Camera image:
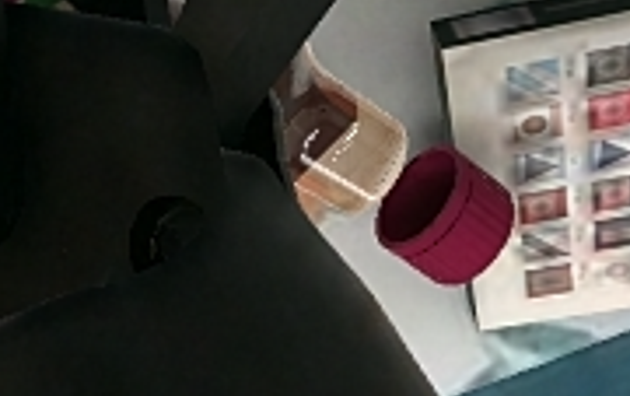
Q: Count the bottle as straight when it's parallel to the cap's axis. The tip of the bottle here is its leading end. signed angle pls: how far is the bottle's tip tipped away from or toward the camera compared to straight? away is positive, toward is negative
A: +8°
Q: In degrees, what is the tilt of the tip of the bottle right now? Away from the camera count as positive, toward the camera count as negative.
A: +8°
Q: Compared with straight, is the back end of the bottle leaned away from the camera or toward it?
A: Toward the camera
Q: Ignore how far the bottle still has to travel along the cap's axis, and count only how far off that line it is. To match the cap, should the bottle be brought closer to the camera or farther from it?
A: Farther
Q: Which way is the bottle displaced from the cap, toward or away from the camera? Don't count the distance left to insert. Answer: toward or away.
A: toward
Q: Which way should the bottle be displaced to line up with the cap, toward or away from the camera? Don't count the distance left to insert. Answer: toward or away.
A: away
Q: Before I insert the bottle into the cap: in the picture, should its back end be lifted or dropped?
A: Lifted
